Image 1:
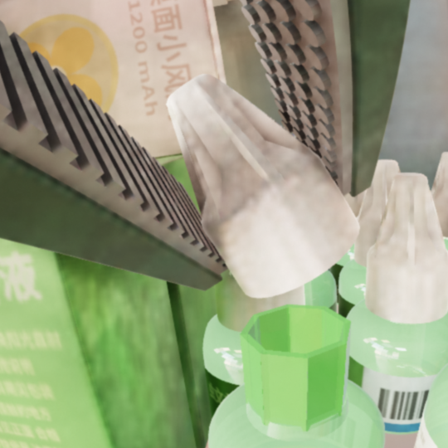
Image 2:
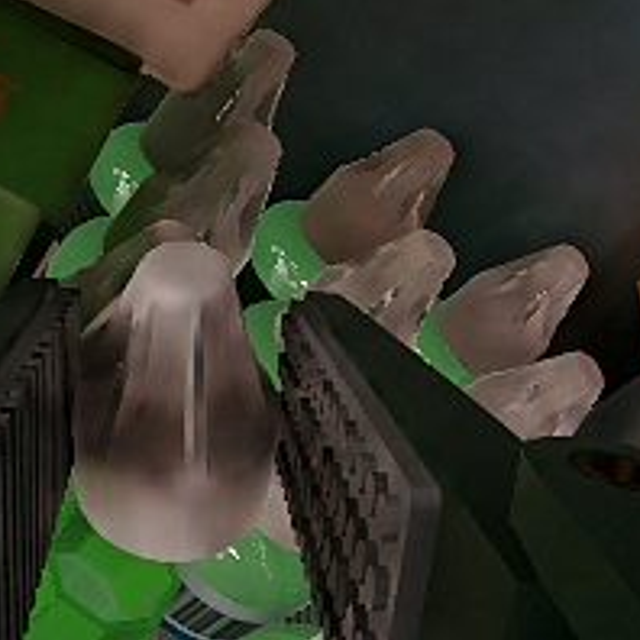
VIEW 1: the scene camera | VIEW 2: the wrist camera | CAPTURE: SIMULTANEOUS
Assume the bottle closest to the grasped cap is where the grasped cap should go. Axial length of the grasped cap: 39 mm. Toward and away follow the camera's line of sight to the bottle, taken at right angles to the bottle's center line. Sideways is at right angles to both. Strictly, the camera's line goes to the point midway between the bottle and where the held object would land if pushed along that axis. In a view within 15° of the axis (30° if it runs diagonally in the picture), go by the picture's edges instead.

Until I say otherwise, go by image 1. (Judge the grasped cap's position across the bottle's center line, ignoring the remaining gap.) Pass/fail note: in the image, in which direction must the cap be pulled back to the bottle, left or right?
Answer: Left
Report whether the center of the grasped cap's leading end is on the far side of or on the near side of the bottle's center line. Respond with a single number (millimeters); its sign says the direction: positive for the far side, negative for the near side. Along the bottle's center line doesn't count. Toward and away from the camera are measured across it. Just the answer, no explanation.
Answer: 9.6
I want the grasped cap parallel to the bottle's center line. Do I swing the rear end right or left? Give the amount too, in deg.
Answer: Right, 26°
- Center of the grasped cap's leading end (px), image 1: [299, 255]
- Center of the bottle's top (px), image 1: [296, 327]
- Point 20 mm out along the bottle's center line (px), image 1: [291, 223]
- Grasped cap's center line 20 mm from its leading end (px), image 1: [245, 170]
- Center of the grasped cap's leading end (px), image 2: [172, 476]
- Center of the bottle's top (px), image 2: [113, 563]
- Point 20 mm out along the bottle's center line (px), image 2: [183, 496]
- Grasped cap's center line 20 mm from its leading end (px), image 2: [178, 383]
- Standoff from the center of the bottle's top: 11.1 mm
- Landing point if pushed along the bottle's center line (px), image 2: [136, 513]
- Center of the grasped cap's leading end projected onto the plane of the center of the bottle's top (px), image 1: [301, 305]
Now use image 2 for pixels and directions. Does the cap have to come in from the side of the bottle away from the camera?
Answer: Yes
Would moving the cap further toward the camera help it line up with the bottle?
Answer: Yes
